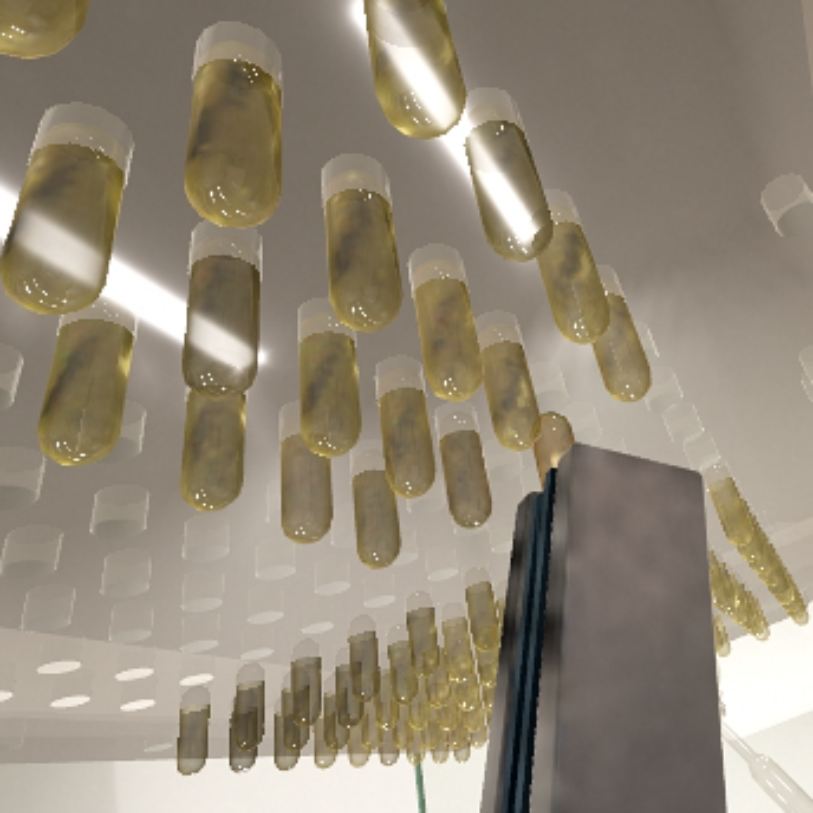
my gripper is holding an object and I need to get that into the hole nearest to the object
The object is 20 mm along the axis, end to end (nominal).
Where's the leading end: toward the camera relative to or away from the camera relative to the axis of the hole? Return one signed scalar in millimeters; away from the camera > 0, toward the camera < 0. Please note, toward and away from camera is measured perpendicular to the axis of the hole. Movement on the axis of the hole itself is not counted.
-3.9

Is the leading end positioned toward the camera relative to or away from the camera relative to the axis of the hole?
toward

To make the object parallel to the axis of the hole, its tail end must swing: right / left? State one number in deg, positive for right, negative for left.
0.7
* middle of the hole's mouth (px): (548, 401)
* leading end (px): (546, 414)
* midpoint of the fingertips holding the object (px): (606, 493)
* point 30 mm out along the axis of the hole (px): (598, 591)
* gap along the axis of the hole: 4.4 mm
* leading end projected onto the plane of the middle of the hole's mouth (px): (540, 389)
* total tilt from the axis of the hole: 5.0°
